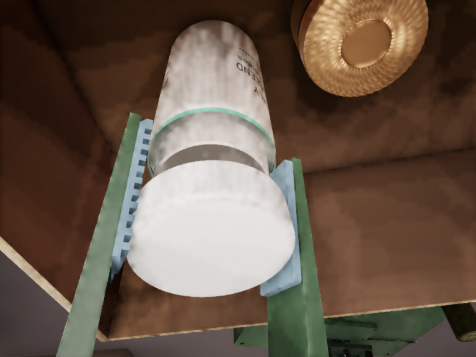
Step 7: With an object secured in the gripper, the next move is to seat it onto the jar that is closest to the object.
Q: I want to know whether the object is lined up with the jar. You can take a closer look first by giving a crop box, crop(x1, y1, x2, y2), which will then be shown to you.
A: crop(120, 70, 340, 290)
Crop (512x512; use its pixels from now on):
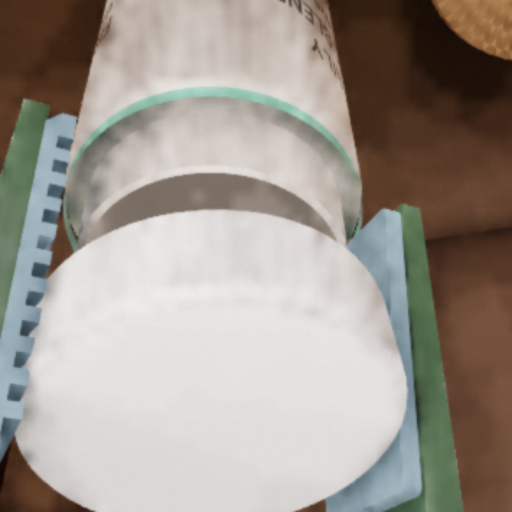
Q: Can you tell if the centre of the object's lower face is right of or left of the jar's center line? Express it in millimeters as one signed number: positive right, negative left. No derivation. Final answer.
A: 0
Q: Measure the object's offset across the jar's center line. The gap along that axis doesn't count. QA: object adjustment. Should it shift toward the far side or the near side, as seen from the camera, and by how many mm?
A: Far side, 2 mm
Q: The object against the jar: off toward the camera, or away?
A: toward the camera
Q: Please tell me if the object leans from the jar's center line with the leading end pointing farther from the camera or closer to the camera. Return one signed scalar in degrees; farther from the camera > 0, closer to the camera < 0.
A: 1
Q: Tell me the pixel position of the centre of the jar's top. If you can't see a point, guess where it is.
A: [213, 274]
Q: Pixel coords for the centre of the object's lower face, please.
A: [209, 340]
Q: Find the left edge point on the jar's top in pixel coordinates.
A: [74, 271]
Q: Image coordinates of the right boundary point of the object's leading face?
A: [382, 334]
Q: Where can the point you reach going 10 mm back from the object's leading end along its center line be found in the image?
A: [213, 397]
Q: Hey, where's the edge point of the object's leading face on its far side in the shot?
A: [207, 442]
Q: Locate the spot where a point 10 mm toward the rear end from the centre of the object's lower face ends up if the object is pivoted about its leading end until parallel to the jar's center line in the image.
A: [208, 398]
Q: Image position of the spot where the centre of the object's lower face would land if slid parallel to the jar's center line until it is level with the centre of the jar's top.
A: [211, 265]
